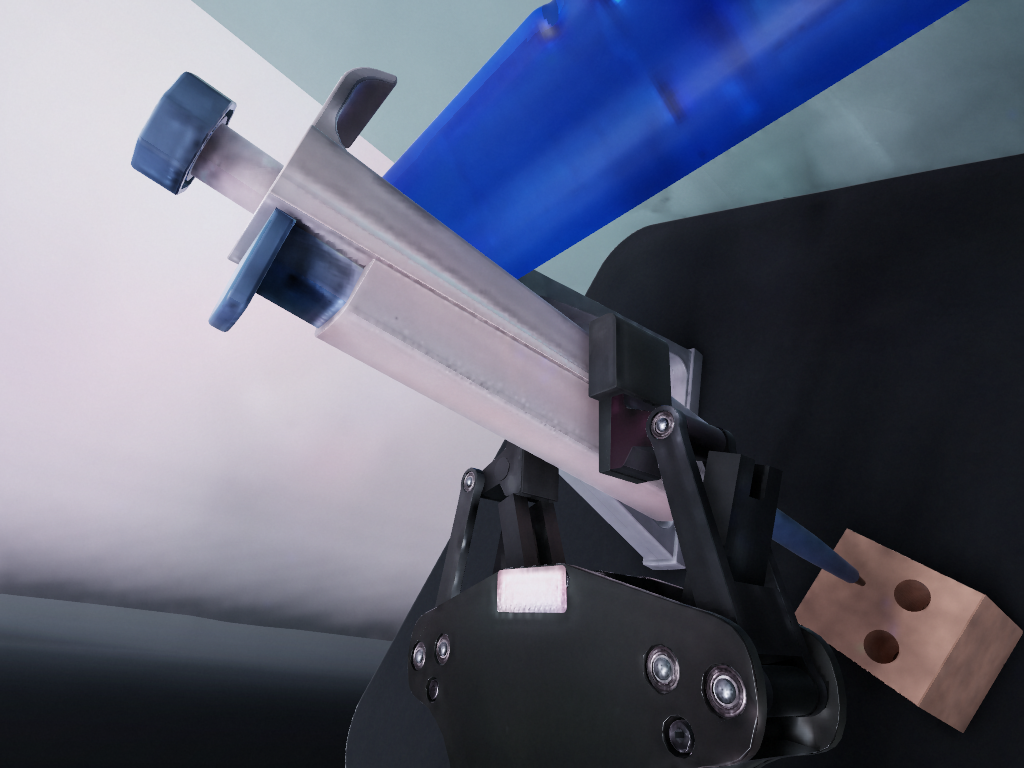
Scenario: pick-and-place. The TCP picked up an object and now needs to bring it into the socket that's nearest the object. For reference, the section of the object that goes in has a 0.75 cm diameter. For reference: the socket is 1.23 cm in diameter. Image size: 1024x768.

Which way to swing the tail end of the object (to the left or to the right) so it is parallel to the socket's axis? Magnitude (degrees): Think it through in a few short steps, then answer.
Bottom at (861, 582)
50 mm back along its center line: (791, 535)
If it were straight, that would be at (793, 530)
The difference has a component of 3.9 px to the left
At about 3.15 px/mm, that's 3.9 / 3.15 = 1.2 mm
Its tail end leans asin(1.2 / 50) = 1° that way, so its bottom points to the right
So: 1 degree right
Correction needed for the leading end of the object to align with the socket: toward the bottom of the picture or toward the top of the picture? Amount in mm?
2.5 mm up
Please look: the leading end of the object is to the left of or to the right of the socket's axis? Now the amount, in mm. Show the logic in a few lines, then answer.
Bottom at (861, 582), socket at (912, 595)
Gap along the axis ≈ 29.6 mm
Pushed straight in, it lands at (895, 608)
Its miss has a component of 21.0 px to the left
Scale that way ≈ 2.8 px/mm
Offset = 21.0 / 2.8 = 7.5 mm
So: 7.5 mm left
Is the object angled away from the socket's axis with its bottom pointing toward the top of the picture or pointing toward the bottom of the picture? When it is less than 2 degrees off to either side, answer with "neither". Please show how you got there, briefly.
Bottom at (861, 582)
50 mm back along its center line: (791, 535)
If it were straight, that would be at (793, 530)
The difference has a component of 3.5 px toward the bottom of the picture
At about 2.94 px/mm, that's 3.5 / 2.94 = 1.2 mm
Its tail end leans asin(1.2 / 50) = 1° that way, so its bottom points toward the top of the picture
So: neither
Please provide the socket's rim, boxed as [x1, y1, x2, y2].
[894, 579, 930, 611]
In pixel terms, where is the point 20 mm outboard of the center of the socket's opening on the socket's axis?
(890, 577)
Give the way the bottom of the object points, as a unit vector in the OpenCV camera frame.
[0.74, 0.47, 0.47]
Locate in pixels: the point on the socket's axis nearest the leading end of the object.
(879, 568)
